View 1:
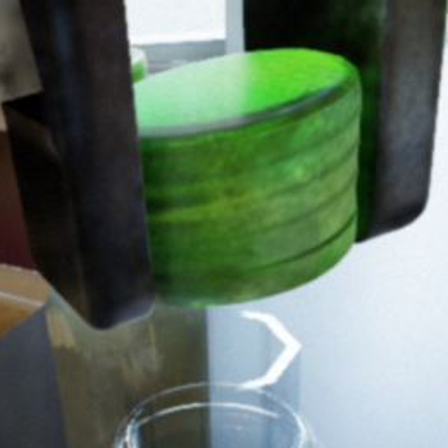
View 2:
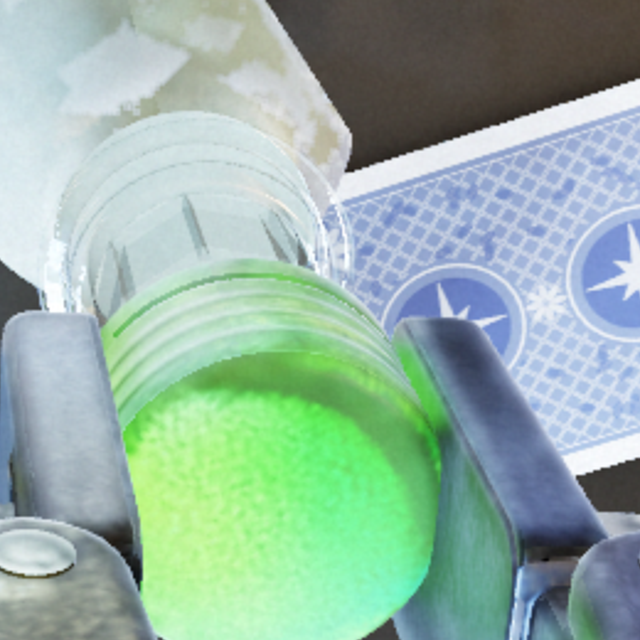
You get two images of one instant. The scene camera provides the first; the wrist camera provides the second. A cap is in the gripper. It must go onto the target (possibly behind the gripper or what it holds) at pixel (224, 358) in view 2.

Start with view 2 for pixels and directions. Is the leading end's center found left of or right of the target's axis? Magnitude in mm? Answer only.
Left, 0.4 mm
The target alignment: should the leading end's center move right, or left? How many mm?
Right, 0.4 mm
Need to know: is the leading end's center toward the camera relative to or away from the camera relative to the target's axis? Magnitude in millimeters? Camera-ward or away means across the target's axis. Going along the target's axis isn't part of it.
Toward, 2.0 mm
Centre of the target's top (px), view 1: (206,349)
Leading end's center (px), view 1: (219,248)
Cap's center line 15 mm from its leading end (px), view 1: (213,117)
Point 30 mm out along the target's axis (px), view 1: (197,111)
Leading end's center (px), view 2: (236,410)
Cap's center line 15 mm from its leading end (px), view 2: (267,500)
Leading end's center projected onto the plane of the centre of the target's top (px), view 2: (213,339)
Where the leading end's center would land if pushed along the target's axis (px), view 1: (222,353)
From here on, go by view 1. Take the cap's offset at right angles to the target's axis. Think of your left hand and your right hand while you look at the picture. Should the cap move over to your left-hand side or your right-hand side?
It should move over to the left-hand side.
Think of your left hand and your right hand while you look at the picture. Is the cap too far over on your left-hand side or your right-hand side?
It's too far over on the right-hand side.
